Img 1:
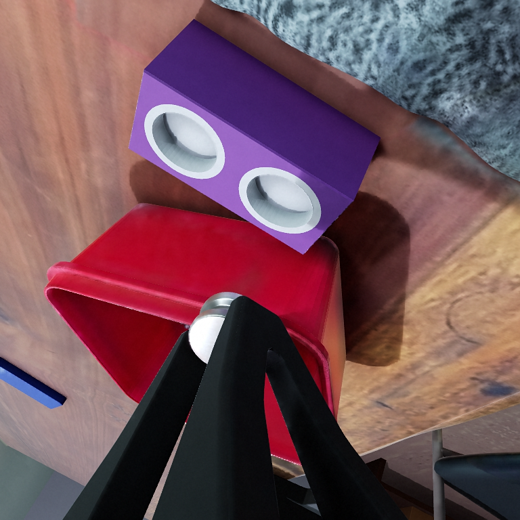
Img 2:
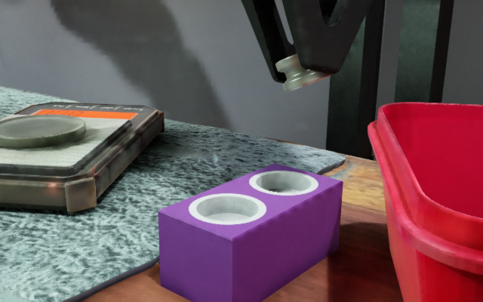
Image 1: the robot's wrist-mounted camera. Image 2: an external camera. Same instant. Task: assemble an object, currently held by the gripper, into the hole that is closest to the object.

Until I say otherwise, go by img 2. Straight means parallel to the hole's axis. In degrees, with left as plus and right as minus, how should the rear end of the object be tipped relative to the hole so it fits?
-22°
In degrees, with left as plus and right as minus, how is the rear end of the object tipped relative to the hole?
+22°
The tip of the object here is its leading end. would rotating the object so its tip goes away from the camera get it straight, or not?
yes
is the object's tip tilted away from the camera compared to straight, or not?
no
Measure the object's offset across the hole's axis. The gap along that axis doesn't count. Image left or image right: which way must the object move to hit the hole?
Image left
